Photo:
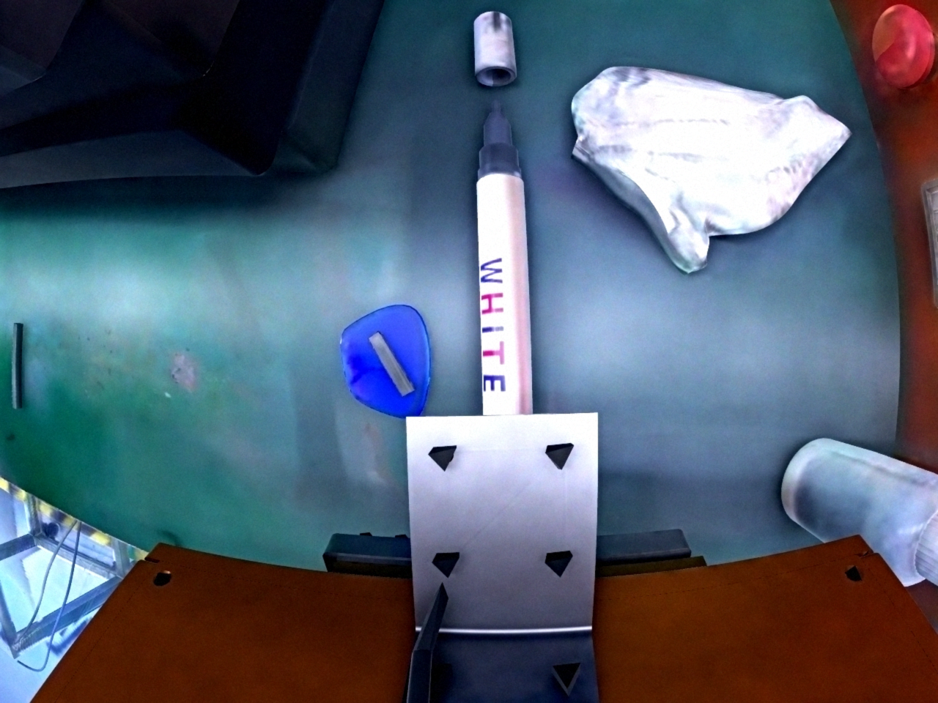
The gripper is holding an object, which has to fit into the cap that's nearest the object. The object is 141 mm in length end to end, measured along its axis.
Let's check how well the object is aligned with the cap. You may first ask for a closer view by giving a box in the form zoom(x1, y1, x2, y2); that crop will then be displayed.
zoom(440, 10, 570, 140)
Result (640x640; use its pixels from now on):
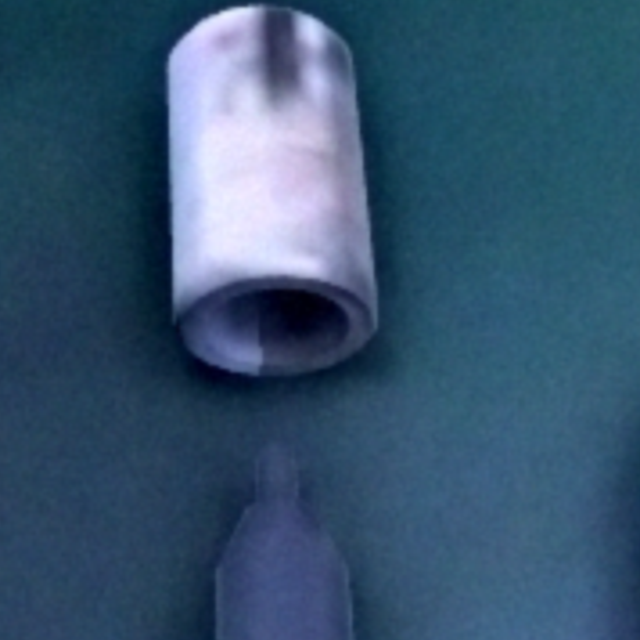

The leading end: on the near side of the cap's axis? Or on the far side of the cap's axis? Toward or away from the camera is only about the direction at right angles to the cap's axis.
far side

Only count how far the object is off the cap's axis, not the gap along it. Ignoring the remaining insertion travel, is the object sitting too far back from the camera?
Yes.

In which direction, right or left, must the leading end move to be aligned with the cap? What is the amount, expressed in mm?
right, 0.6 mm

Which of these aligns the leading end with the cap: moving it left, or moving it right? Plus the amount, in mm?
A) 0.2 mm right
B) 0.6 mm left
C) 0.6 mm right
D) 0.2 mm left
C
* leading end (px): (274, 443)
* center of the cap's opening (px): (276, 327)
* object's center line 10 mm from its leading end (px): (280, 554)
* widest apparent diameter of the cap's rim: 148 px
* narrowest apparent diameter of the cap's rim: 76 px
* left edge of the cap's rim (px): (202, 330)
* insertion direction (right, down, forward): [-0.03, -1.00, -0.02]
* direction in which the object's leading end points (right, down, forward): [-0.03, -1.00, 0.03]
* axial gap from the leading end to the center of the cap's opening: 9.5 mm
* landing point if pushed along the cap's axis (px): (268, 340)
